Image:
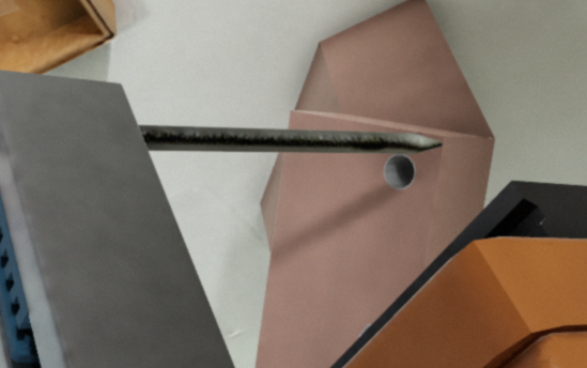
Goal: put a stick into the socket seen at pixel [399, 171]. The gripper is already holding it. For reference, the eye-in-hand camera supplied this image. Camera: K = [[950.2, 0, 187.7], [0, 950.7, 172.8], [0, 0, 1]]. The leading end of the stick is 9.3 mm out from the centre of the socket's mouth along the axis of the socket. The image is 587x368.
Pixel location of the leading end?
[441, 144]

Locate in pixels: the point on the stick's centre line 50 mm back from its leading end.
[261, 140]

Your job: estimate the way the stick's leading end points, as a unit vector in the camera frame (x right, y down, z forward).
[0.84, 0.00, 0.55]

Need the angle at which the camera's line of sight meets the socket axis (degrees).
32.0°

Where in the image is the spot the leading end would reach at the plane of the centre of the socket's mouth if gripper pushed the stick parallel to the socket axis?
[462, 144]

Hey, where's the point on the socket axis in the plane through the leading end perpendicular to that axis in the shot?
[377, 171]

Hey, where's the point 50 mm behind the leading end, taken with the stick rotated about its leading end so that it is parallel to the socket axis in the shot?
[301, 139]

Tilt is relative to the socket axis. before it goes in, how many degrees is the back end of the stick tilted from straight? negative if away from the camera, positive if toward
-12.1°

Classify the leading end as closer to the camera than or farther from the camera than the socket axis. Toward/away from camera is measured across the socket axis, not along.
Closer
